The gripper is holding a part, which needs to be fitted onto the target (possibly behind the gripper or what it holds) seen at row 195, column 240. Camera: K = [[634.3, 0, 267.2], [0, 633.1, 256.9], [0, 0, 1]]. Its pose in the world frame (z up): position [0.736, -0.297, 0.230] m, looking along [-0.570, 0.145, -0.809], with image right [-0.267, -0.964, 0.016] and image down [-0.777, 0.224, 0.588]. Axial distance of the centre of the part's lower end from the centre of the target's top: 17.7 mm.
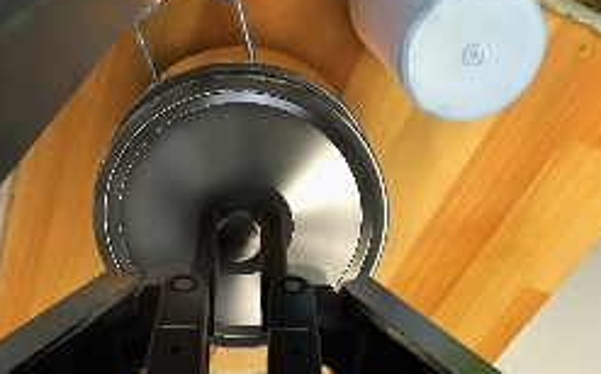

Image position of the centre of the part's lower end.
(241, 222)
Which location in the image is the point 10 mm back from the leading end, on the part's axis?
(240, 234)
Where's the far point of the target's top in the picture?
(237, 299)
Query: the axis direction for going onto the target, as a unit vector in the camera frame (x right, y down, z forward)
[-0.02, -0.59, 0.81]
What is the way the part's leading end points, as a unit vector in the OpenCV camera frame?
[-0.01, -0.44, 0.90]
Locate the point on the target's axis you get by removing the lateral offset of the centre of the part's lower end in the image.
(239, 222)
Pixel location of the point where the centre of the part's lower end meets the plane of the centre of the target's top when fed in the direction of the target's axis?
(242, 196)
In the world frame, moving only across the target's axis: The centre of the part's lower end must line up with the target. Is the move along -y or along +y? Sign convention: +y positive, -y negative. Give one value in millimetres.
0.4
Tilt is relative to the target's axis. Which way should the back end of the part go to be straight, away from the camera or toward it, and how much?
Away from the camera, 10.1 degrees.
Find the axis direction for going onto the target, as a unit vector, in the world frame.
[0.00, 0.00, -1.00]
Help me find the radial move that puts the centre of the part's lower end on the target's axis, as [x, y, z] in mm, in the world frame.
[0.4, 0.4, 0.0]
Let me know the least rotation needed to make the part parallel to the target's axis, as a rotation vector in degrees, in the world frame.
[-3, -10, 0]
